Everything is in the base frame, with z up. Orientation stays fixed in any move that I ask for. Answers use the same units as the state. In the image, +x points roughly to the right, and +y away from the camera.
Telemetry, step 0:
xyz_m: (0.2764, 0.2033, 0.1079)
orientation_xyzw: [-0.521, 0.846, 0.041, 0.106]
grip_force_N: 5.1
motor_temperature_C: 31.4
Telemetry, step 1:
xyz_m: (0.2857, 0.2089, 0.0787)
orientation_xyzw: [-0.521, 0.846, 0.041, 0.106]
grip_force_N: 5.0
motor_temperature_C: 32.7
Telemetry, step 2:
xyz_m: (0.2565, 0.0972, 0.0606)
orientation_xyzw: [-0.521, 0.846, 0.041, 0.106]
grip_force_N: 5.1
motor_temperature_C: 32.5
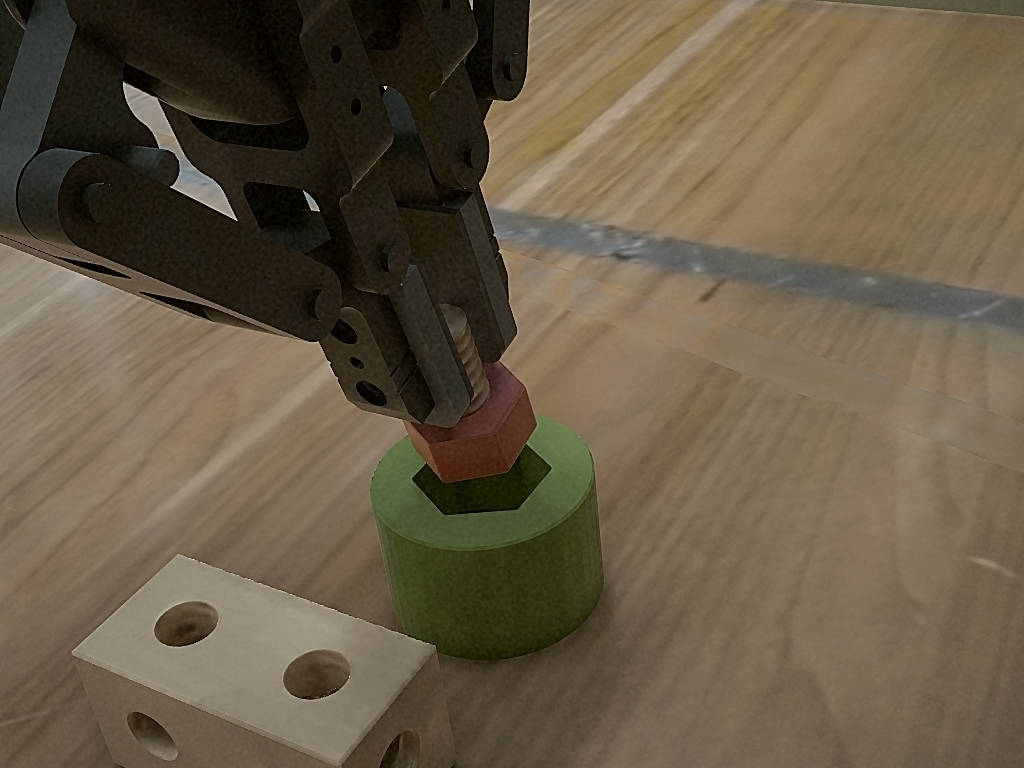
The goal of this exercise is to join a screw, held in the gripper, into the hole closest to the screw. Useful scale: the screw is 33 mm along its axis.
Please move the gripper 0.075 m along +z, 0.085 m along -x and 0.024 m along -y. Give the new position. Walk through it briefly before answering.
Now at (0.2565, 0.0972, 0.0606)
Move by (-0.0850, -0.0240, 0.0750)
x: 0.2565 - 0.0850 = 0.1715
y: 0.0972 - 0.0240 = 0.0732
z: 0.0606 + 0.0750 = 0.1356
Final answer: (0.1715, 0.0732, 0.1356)

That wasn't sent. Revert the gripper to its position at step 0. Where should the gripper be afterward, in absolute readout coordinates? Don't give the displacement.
(0.2764, 0.2033, 0.1079)

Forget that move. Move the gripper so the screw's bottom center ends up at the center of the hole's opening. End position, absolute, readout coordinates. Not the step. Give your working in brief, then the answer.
Now at (0.2565, 0.0972, 0.0606)
Move by (0.0008, -0.0039, -0.0062)
x: 0.2565 + 0.0008 = 0.2573
y: 0.0972 - 0.0039 = 0.0933
z: 0.0606 - 0.0062 = 0.0544
Final answer: (0.2573, 0.0933, 0.0544)
